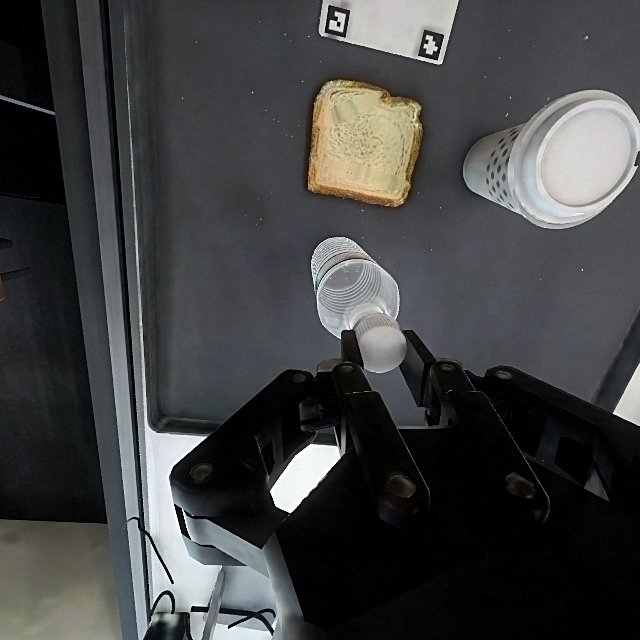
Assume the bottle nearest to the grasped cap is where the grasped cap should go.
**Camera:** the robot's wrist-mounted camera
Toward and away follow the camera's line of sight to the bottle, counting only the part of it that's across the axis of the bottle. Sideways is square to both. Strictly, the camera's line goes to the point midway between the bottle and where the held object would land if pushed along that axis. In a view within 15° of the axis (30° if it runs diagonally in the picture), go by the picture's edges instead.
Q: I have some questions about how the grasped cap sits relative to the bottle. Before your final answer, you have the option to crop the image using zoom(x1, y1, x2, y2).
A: zoom(310, 260, 420, 370)
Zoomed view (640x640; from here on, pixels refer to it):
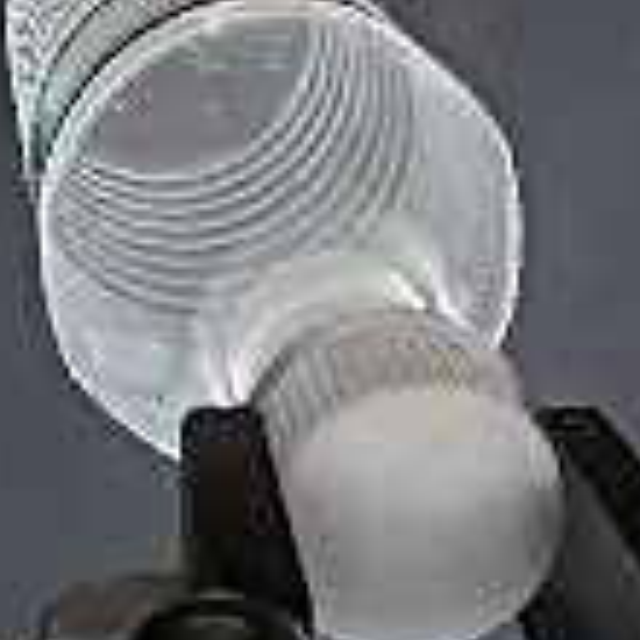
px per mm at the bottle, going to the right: 9.9
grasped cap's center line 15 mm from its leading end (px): (413, 520)
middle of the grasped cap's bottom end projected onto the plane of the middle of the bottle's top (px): (336, 357)
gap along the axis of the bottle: 21.7 mm
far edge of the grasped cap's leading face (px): (438, 566)
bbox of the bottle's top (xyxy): [243, 293, 459, 492]
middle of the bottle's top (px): (351, 394)
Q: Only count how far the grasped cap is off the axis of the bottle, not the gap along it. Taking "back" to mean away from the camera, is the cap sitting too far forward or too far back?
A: too far forward
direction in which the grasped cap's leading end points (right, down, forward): [-0.03, -0.36, 0.93]
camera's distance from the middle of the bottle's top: 19.5 cm
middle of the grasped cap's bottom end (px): (380, 446)
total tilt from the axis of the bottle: 1°
